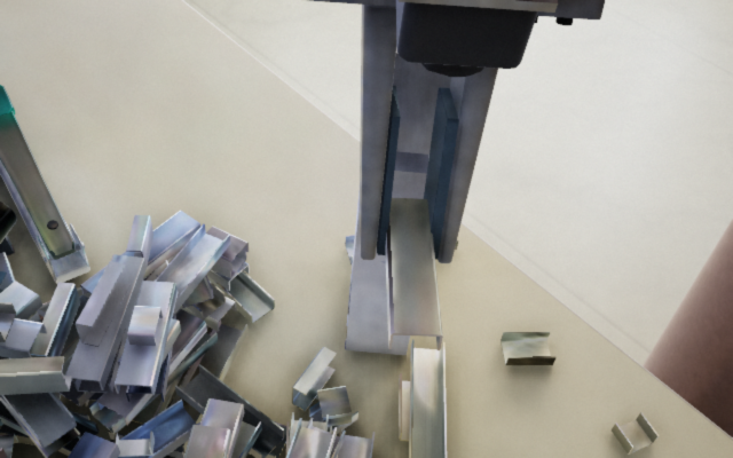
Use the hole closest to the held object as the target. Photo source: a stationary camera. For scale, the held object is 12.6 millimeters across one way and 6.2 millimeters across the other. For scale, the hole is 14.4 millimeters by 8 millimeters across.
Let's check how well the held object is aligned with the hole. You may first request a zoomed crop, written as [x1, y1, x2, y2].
[290, 70, 590, 370]
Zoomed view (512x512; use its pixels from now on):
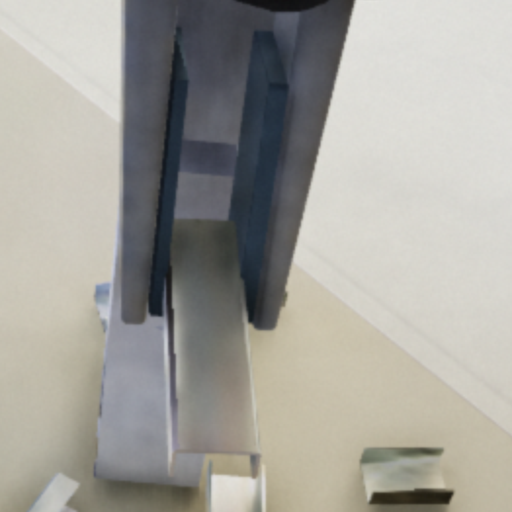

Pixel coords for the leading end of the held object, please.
(199, 232)

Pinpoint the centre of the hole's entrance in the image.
(200, 157)

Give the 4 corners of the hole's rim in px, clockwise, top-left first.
(162, 137), (242, 144), (236, 177), (158, 170)

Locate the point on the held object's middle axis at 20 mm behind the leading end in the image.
(205, 318)

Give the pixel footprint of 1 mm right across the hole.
5.5

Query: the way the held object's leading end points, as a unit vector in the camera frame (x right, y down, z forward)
[-0.01, -0.70, 0.72]

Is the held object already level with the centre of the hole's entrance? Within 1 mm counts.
no

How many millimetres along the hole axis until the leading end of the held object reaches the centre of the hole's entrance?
22.8 mm

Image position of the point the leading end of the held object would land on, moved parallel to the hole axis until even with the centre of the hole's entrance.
(201, 141)

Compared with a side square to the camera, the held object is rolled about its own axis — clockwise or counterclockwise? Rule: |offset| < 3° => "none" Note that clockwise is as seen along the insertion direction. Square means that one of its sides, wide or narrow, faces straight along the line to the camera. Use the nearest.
clockwise

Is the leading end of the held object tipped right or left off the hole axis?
left

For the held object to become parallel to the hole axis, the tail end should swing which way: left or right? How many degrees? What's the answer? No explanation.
4° left

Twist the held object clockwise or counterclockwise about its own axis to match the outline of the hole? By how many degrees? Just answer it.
1° clockwise

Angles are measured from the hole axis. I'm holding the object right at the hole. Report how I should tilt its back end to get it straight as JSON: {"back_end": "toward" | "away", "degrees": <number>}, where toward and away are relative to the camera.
{"back_end": "away", "degrees": 3}

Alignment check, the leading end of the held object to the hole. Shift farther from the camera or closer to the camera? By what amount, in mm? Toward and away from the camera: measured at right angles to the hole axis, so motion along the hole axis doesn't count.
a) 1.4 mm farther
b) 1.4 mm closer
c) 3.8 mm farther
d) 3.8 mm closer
c

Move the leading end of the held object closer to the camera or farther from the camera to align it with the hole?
farther

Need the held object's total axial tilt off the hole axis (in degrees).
5

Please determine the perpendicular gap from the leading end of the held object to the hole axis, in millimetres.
3.8
